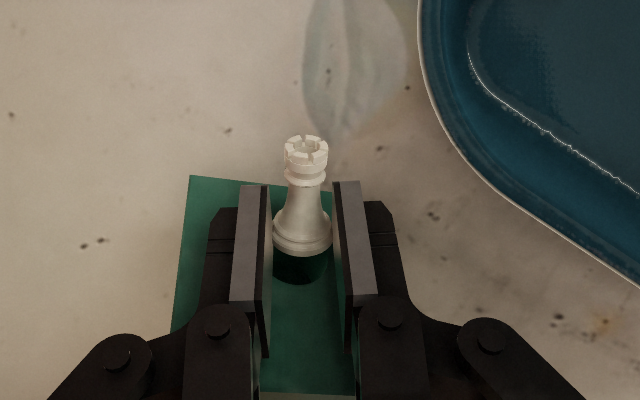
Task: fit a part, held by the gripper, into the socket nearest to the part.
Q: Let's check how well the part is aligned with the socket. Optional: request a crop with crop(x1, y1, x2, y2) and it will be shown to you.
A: crop(220, 70, 450, 300)
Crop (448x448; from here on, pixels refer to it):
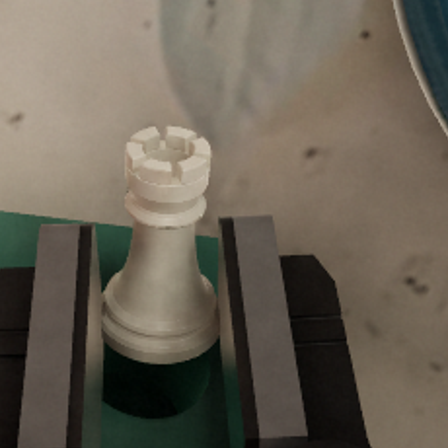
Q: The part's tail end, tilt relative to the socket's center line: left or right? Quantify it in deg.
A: 13.0° left
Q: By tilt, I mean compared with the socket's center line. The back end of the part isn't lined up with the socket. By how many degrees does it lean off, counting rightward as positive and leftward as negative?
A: -13.0°
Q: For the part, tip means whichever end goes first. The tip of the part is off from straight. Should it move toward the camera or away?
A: away
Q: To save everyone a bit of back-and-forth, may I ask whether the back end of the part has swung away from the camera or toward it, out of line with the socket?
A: Away
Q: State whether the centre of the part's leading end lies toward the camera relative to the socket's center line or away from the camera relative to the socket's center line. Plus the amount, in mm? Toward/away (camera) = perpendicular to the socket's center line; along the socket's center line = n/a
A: 2.6 mm away
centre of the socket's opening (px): (145, 361)
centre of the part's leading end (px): (158, 324)
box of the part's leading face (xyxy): [96, 285, 221, 367]
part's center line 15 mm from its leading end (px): (163, 237)
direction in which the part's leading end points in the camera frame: [-0.06, 0.79, 0.60]
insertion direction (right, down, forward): [-0.24, 0.63, 0.74]
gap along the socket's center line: 5.4 mm
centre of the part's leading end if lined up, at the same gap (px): (153, 338)
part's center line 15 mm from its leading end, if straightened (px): (184, 256)
